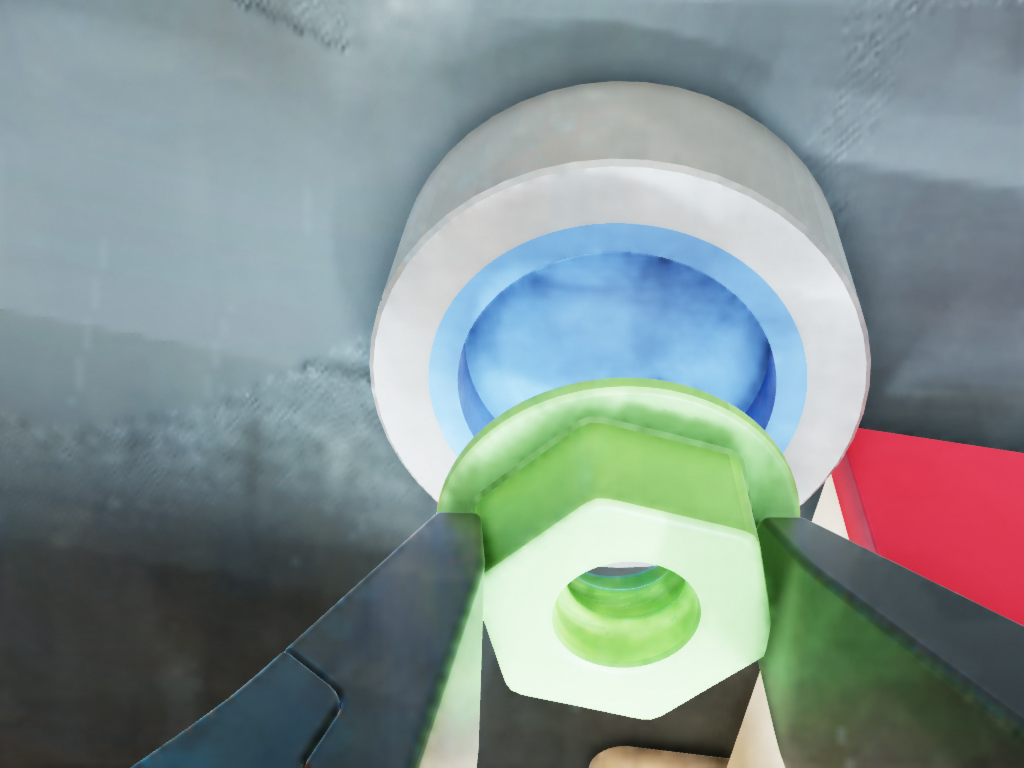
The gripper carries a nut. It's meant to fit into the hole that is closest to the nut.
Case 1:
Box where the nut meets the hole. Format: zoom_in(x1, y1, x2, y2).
zoom_in(350, 148, 970, 768)
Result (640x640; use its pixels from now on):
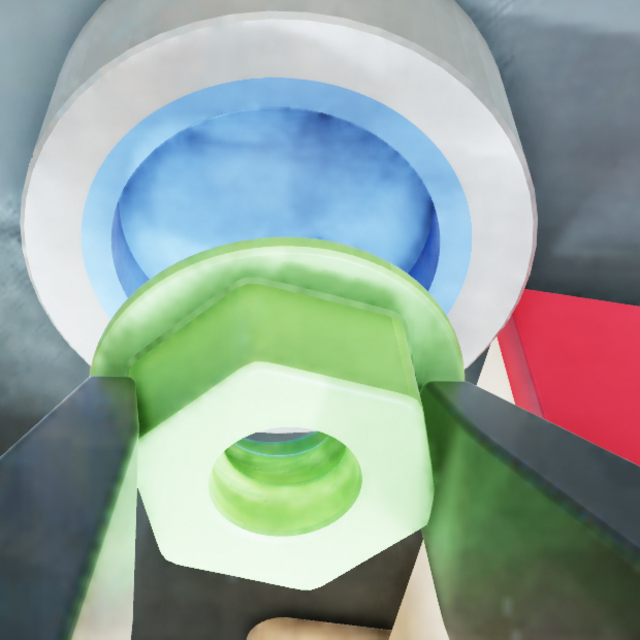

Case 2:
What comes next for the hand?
Tilt the nut's tail end 5 degrees to the left, pivoting on its leading end. Move the nut 0.0017 m away from the viewer. Then push it straight in.

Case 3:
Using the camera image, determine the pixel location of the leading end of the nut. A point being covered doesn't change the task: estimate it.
(274, 386)

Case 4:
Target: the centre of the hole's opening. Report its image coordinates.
(273, 251)

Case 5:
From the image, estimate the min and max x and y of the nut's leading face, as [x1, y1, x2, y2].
[89, 233, 461, 515]

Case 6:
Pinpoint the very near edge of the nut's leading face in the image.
(276, 232)

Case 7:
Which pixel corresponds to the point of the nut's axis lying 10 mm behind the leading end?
(282, 463)

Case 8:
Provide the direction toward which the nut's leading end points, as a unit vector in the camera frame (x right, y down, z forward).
[0.00, -0.56, 0.83]

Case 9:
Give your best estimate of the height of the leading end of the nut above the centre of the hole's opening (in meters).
0.0239 m

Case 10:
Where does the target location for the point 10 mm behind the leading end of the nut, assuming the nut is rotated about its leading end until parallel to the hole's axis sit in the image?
(273, 464)

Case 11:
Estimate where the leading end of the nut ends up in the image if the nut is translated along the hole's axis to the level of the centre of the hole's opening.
(276, 238)
